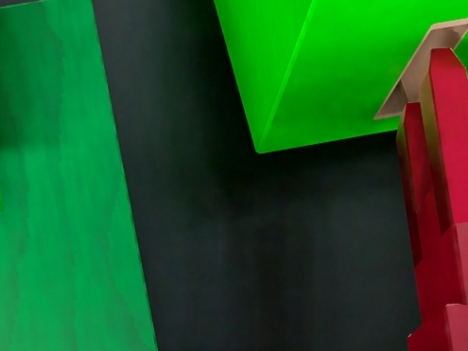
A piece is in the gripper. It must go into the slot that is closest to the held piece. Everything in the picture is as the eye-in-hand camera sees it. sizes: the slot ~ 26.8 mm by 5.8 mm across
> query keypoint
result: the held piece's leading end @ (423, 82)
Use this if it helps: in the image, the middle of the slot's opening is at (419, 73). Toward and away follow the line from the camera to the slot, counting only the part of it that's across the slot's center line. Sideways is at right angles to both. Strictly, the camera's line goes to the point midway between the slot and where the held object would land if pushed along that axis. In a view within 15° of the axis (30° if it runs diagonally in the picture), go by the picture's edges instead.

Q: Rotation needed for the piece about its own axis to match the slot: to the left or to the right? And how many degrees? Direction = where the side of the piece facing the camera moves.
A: Right, 8 degrees
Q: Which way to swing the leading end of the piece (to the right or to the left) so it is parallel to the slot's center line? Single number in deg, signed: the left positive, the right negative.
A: 10
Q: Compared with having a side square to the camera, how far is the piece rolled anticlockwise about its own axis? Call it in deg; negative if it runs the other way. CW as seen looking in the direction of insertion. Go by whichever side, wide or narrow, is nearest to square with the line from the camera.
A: -15
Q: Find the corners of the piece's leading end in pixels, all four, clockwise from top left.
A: (428, 46), (454, 44), (419, 113), (397, 114)
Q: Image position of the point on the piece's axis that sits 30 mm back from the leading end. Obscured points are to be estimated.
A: (454, 277)
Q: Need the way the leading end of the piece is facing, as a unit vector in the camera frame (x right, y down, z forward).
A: [-0.02, -0.94, 0.34]
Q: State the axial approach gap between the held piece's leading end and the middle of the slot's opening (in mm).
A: 1.5 mm
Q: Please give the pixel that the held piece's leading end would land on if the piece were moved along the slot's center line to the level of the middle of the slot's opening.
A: (420, 74)
